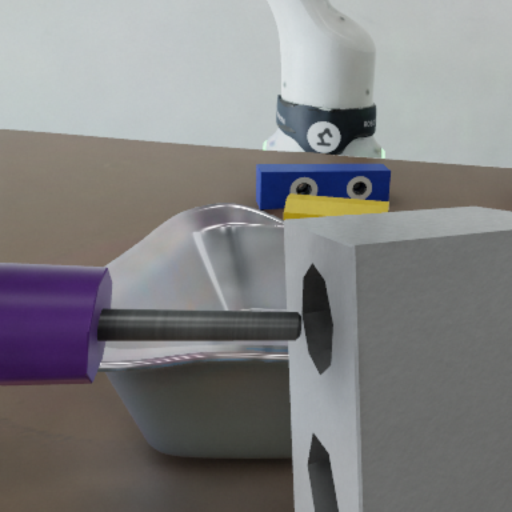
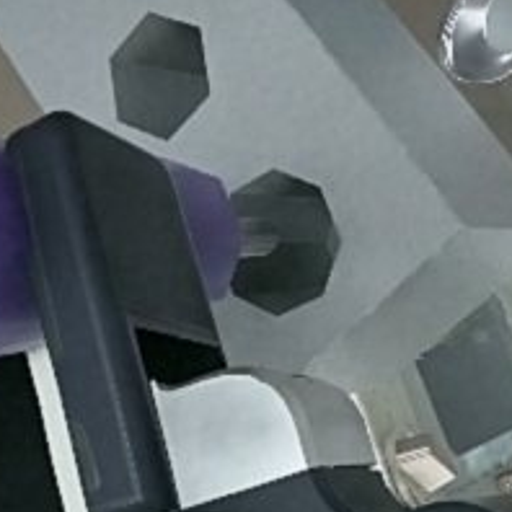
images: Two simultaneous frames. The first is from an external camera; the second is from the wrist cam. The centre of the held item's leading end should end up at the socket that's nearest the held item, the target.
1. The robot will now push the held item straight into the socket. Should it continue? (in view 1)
Not yet. Swing the held item's back end 10 degrees toward the bottom of the picture and 7 degrees toward the viewer, pivoting on its leading end. Move the held item 1.0 mm toward the top of the picture. Then slide it straight in.
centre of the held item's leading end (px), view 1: (300, 326)
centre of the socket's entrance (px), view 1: (316, 318)
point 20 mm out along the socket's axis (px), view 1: (214, 335)
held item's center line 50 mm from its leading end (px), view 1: (8, 323)
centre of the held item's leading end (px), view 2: (262, 236)
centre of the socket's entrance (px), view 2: (276, 242)
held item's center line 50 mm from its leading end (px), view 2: (121, 241)
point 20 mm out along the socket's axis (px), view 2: (206, 243)
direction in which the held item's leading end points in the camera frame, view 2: [0.52, -0.05, 0.85]
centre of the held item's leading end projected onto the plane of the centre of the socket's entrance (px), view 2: (273, 236)
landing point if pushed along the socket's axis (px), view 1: (316, 323)

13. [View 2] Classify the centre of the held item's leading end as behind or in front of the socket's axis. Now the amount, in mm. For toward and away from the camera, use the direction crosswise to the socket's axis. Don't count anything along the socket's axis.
behind, 0.5 mm
